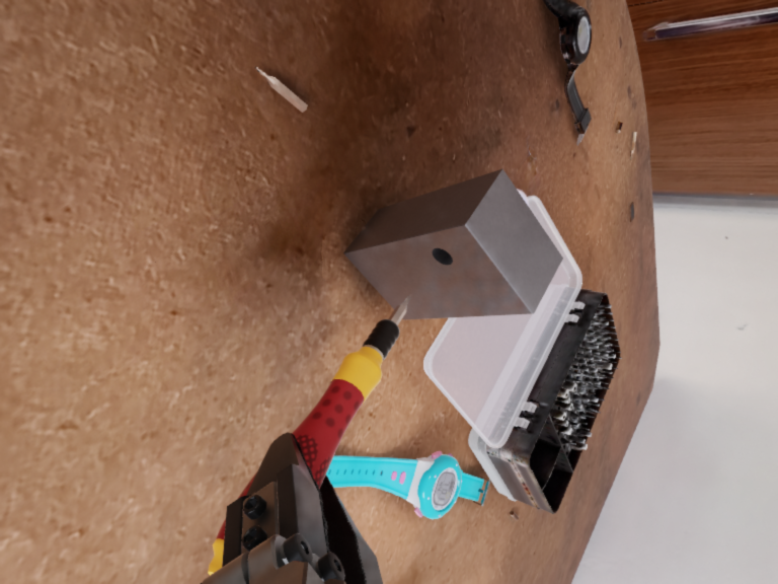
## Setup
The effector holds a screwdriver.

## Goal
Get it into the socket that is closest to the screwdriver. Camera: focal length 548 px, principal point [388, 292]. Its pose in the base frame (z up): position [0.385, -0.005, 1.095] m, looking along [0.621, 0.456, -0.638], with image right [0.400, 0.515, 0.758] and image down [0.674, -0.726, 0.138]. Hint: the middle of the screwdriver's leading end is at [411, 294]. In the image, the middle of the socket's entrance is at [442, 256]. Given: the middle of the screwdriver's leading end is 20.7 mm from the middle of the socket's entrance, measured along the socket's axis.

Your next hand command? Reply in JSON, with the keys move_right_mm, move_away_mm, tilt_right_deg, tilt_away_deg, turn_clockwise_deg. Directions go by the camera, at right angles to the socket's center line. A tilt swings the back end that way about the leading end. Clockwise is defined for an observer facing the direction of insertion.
{"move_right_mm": 1.9, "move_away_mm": -5.7, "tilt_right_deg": -1, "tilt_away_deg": 13, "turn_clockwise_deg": 0}

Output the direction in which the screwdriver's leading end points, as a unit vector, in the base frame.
[0.15, 0.97, -0.16]

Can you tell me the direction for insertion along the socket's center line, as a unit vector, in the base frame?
[0.00, 1.00, 0.00]

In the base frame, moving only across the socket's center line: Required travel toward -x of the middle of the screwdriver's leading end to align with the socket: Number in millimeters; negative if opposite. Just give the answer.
2.8

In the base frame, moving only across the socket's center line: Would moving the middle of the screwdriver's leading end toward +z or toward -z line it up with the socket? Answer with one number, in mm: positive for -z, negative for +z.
-5.3

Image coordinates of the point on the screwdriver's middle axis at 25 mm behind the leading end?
[384, 335]

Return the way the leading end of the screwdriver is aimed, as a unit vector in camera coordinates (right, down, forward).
[0.44, -0.63, 0.64]

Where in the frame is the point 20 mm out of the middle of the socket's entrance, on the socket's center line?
[419, 290]

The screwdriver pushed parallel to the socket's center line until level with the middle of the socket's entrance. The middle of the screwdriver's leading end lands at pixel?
[434, 260]
